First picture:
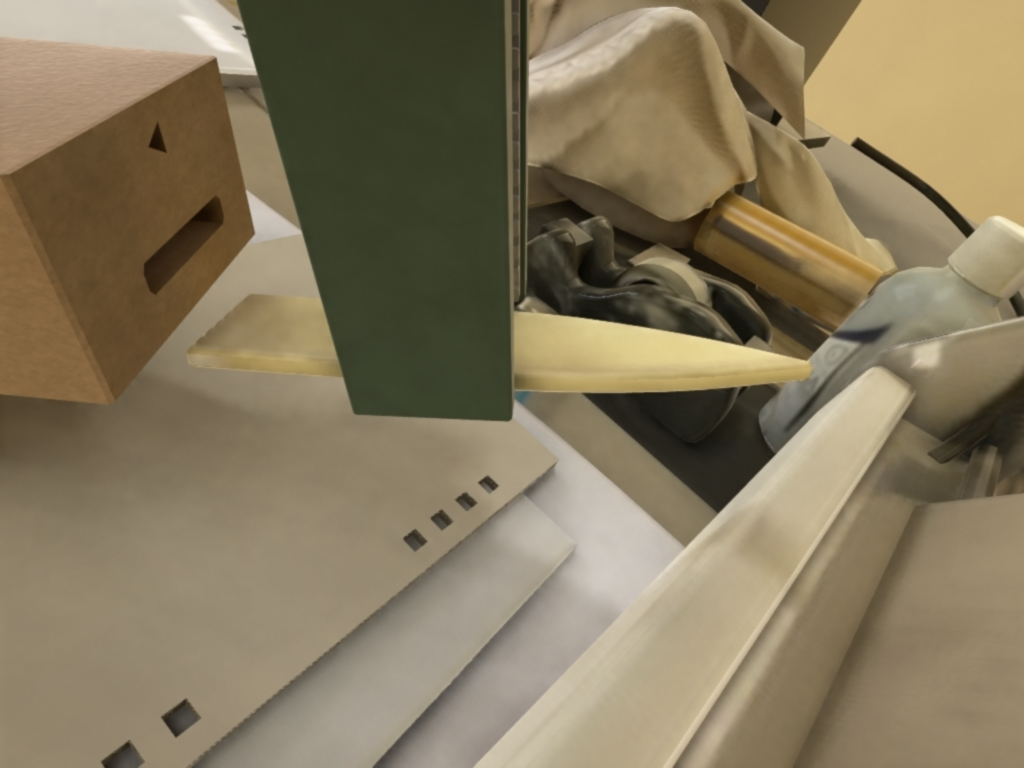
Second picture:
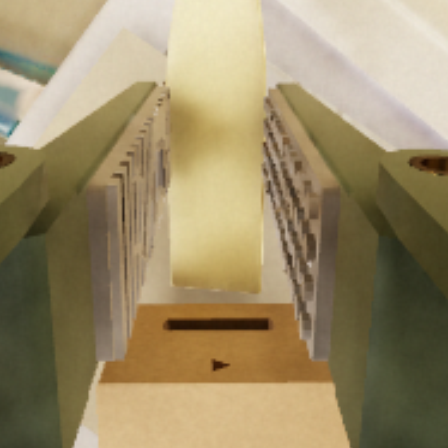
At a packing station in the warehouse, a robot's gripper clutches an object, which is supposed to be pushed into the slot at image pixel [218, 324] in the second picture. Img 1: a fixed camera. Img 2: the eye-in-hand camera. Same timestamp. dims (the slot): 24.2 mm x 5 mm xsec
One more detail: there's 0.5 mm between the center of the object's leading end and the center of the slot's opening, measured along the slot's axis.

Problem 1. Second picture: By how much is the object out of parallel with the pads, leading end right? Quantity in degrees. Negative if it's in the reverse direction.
0
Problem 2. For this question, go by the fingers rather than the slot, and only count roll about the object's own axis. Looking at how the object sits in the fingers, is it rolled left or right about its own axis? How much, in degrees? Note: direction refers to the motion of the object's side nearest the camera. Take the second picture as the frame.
left, 10 degrees
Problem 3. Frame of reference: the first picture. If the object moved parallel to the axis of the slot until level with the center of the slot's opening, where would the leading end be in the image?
[216, 326]
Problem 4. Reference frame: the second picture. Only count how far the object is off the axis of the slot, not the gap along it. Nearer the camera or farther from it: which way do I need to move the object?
Nearer the camera.
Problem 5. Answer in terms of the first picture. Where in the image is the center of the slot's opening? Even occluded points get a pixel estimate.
[187, 241]
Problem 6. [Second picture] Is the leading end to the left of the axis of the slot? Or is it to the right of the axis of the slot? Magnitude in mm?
left, 1 mm
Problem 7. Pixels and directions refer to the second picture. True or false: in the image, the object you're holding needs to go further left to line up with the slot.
False
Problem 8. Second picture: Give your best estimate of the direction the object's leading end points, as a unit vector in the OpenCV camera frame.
[-0.01, 0.98, 0.22]
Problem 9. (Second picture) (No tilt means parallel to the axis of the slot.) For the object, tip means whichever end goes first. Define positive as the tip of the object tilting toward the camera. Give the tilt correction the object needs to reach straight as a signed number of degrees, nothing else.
2
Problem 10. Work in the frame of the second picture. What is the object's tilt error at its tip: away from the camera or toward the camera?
The tip is off by 2° away from the camera.
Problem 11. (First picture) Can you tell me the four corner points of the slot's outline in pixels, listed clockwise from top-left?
[140, 266], [218, 192], [225, 221], [152, 298]
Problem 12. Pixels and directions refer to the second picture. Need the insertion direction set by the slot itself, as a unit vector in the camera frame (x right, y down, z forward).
[-0.01, 0.98, 0.19]
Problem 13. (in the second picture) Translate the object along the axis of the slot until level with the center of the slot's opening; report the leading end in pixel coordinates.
[216, 290]
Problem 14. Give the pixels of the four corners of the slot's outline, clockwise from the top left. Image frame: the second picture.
[164, 318], [272, 318], [274, 330], [162, 330]
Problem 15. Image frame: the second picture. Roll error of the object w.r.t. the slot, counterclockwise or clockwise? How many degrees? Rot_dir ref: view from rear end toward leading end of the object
clockwise, 9 degrees
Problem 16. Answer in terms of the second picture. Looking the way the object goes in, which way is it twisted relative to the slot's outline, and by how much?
Clockwise, 9°
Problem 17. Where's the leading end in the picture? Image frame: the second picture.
[216, 288]
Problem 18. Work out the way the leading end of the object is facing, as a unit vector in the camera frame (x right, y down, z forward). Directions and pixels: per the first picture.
[-1.00, -0.07, 0.03]
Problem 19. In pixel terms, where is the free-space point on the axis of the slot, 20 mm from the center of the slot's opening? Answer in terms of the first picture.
[319, 253]
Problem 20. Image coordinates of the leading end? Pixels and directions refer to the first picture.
[219, 327]
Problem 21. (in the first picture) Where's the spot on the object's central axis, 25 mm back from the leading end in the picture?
[365, 337]
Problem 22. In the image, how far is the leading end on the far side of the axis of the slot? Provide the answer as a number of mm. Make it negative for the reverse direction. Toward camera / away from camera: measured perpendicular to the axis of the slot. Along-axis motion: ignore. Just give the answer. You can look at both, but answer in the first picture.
10
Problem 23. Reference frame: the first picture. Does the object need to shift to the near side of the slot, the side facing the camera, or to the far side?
near
